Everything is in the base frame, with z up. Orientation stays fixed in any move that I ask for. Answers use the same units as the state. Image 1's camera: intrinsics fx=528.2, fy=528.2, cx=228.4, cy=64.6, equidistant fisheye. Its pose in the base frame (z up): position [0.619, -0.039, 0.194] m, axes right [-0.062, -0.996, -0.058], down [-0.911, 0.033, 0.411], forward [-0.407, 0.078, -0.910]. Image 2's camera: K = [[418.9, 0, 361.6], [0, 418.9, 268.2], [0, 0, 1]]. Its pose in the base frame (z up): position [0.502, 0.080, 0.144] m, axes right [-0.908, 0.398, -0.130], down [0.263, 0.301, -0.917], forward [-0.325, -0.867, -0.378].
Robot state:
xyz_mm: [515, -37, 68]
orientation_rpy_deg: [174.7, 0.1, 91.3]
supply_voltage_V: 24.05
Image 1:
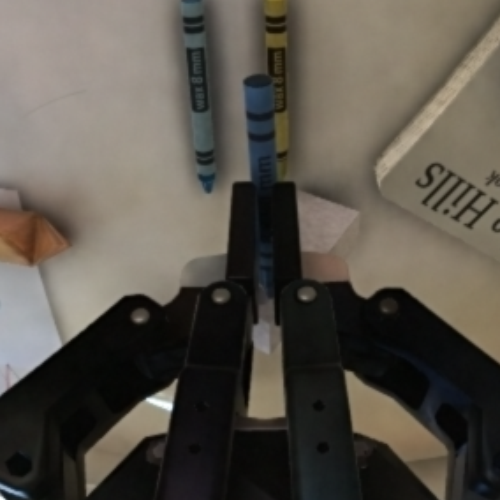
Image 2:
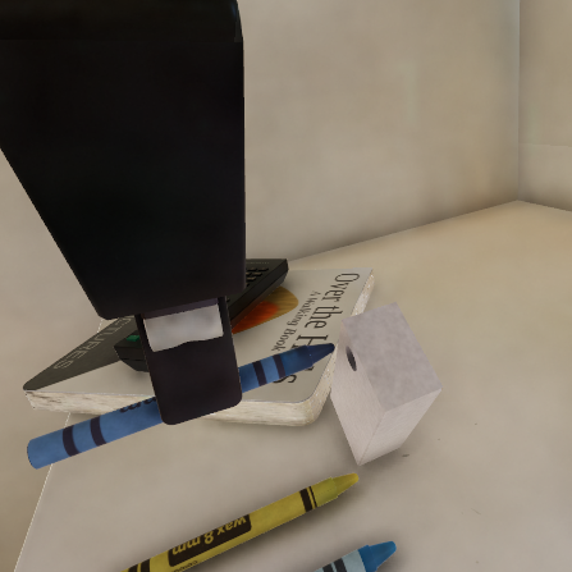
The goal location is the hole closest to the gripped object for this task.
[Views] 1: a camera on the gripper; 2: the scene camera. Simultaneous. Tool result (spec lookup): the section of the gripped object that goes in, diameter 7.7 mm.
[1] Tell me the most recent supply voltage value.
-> 24.05 V
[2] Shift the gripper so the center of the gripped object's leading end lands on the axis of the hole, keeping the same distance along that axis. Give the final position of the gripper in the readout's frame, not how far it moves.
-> [515, -33, 64]
